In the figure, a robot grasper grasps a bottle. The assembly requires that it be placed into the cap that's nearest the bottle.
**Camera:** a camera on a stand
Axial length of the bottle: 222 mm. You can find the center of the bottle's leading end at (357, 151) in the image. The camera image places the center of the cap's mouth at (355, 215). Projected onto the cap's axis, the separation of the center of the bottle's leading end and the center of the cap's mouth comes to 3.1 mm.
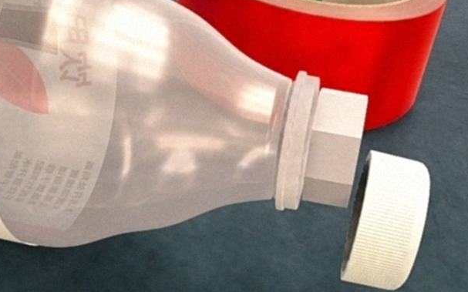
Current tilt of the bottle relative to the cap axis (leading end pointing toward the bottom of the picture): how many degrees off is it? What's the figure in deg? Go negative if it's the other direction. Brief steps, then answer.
Leading end at (357, 151)
50 mm back along its center line: (145, 114)
If it were straight, that would be at (144, 103)
The difference has a component of 10.3 px toward the bottom of the picture
At about 4.37 px/mm, that's 10.3 / 4.37 = 2.4 mm
Its rear end leans asin(2.4 / 50) = 3° that way, so its leading end points toward the top of the picture
=> -3
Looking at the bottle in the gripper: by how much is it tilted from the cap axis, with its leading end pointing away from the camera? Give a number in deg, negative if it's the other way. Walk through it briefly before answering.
If it were straight, the bottle would be seen about 87° from end-on
It's seen about 89° from end-on
Its rear end leans 89 - 87 = 2° further from the camera, so its leading end points nearer to the camera
=> -2
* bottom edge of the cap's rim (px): (342, 271)
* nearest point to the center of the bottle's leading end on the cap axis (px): (342, 212)
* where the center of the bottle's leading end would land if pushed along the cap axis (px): (371, 154)
